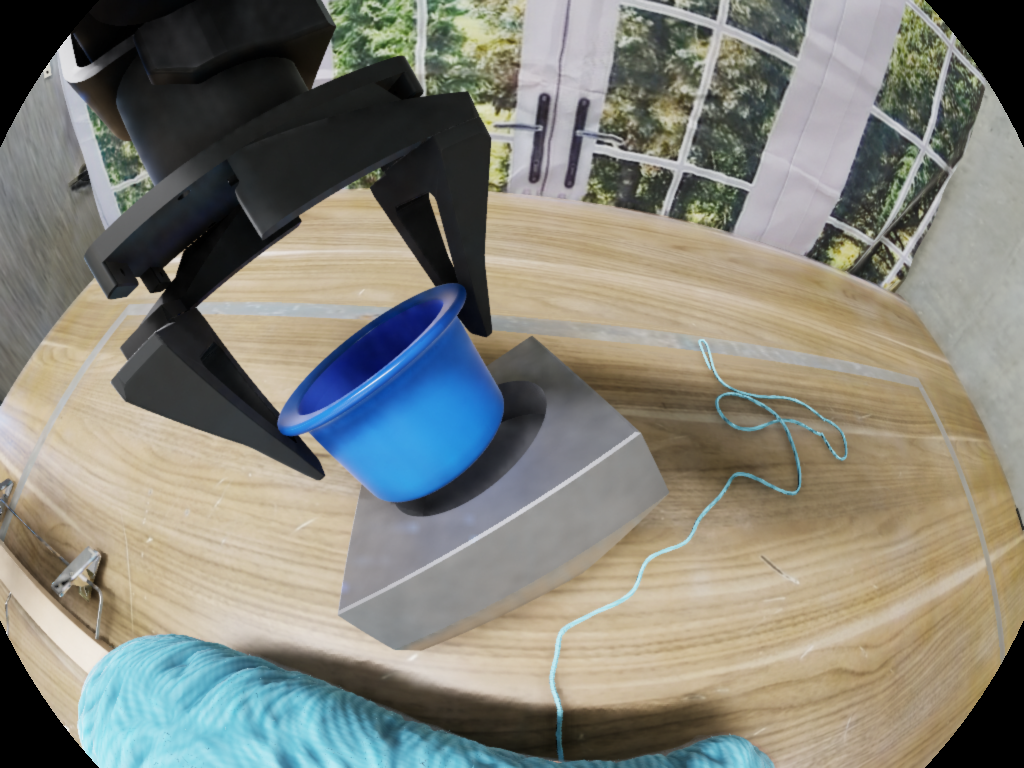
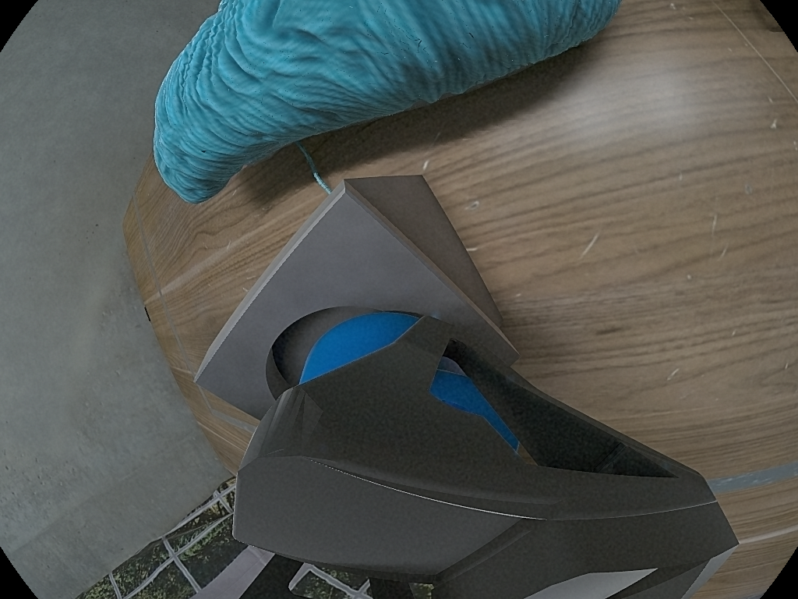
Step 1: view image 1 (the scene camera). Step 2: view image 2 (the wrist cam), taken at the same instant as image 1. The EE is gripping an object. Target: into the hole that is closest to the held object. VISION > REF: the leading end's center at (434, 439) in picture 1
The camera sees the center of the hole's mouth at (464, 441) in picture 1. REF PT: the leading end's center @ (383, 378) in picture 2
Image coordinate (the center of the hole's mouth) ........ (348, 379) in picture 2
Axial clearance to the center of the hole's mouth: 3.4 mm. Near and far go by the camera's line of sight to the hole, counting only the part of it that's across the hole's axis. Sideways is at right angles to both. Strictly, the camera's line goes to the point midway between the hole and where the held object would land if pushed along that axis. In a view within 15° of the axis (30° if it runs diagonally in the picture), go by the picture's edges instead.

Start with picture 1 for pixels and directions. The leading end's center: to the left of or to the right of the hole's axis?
Left

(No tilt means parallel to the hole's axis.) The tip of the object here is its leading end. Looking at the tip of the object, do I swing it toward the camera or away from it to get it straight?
Toward

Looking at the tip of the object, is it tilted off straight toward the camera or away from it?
Away

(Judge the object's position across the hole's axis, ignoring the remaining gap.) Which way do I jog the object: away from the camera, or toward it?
toward
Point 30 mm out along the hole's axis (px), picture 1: (414, 380)
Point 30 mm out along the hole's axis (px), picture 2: (354, 434)
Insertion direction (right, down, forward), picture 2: [-0.18, -0.46, 0.87]
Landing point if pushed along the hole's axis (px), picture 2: (382, 373)
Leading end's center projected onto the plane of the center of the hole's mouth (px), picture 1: (439, 445)
